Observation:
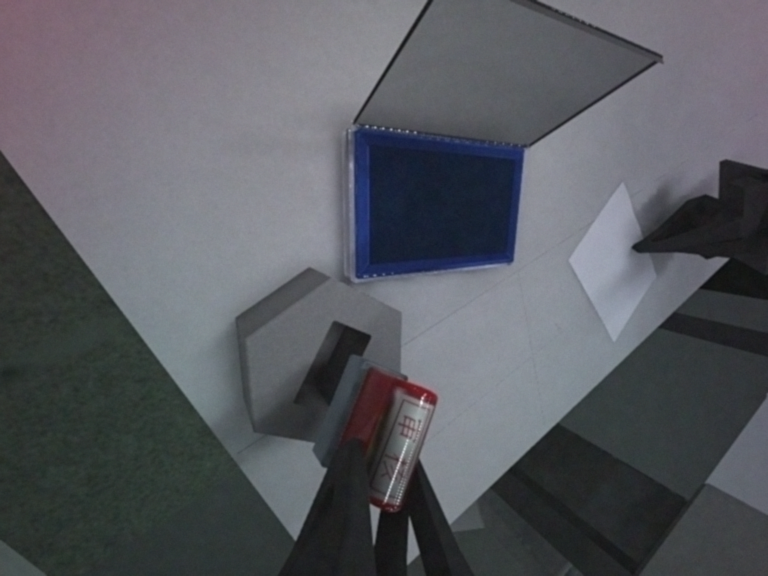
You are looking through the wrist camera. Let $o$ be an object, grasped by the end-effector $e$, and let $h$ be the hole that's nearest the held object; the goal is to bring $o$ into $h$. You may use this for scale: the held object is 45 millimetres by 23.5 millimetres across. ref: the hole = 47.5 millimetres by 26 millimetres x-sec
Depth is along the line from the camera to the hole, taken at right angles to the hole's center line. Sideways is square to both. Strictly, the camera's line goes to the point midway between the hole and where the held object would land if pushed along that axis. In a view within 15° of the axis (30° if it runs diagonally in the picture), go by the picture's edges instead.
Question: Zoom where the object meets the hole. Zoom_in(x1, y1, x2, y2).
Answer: zoom_in(240, 260, 540, 560)
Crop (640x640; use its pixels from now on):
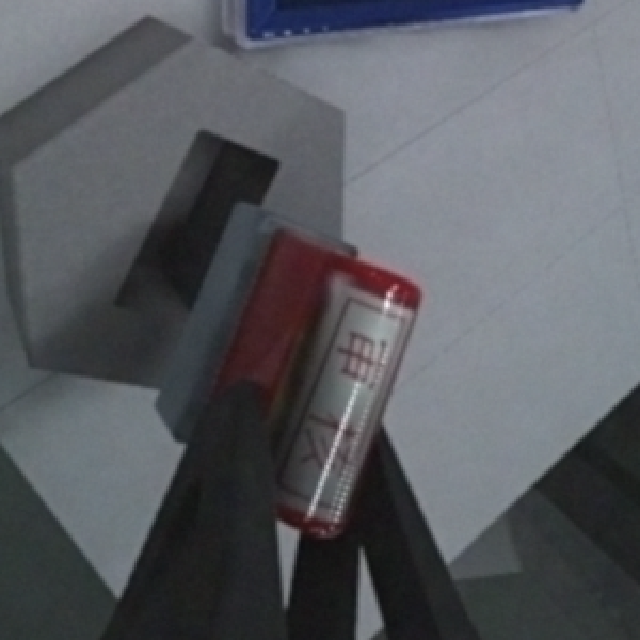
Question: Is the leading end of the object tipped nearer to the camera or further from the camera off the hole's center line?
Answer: further
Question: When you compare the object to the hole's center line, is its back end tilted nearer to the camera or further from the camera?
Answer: nearer
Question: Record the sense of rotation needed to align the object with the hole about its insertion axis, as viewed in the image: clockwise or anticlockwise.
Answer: anticlockwise
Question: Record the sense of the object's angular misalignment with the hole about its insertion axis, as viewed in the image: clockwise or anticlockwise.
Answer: clockwise
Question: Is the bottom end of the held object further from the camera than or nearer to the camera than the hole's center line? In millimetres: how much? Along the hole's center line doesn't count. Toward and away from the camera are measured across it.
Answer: 4.6 mm further
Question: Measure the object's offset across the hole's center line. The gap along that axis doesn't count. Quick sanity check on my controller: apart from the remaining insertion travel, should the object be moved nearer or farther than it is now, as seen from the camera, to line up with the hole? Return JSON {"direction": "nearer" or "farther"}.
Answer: {"direction": "nearer"}
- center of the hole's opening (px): (200, 230)
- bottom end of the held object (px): (244, 318)
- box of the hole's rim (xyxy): [111, 127, 282, 326]
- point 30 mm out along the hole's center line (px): (251, 287)
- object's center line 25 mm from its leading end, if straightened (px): (299, 386)
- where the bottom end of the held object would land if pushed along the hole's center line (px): (193, 257)
